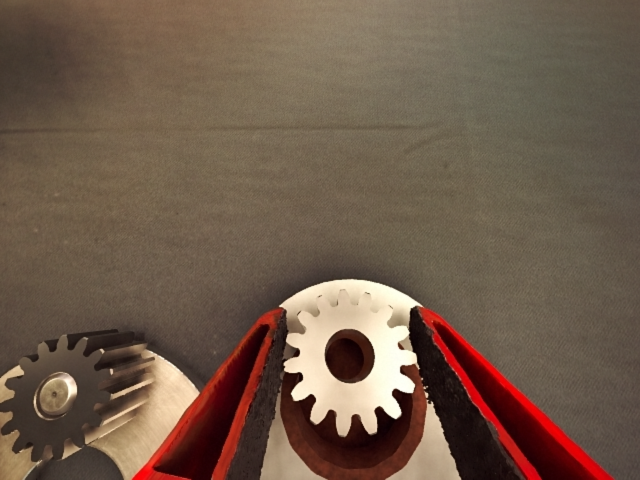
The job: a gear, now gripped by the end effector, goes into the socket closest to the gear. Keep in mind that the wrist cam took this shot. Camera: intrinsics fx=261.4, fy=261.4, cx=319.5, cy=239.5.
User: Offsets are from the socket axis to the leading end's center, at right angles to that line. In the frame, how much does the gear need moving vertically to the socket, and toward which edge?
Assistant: 17 mm, toward the bottom edge
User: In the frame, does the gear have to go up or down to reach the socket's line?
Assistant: It has to go down in the frame.
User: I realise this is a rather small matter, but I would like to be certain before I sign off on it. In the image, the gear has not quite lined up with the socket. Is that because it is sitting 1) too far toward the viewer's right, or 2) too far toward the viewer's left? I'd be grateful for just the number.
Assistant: 2
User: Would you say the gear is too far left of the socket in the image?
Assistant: Yes
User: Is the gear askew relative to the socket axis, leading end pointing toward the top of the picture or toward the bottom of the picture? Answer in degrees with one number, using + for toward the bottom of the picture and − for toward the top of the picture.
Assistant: 13
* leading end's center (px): (344, 358)
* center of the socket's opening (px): (352, 399)
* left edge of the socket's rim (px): (293, 398)
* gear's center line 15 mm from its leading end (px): (347, 356)
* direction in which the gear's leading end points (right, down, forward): [0.03, 0.45, 0.89]
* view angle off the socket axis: 18 deg
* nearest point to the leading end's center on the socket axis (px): (353, 404)
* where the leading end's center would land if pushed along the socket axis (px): (344, 355)
